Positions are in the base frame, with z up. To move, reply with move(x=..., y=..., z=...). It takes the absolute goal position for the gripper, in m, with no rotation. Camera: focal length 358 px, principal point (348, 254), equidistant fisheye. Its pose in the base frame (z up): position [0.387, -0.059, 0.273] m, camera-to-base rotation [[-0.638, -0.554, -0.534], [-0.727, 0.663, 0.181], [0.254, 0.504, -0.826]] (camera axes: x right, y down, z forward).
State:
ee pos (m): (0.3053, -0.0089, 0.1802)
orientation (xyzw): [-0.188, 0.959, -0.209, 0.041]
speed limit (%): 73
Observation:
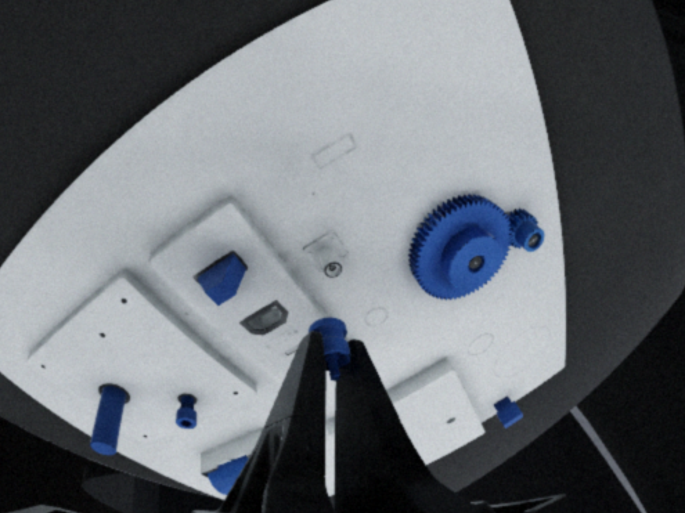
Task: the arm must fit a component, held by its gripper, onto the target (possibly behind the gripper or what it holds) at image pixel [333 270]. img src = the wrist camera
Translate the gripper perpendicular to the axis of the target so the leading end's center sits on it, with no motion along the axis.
move(x=0.3017, y=-0.0191, z=0.1802)
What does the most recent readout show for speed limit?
73%
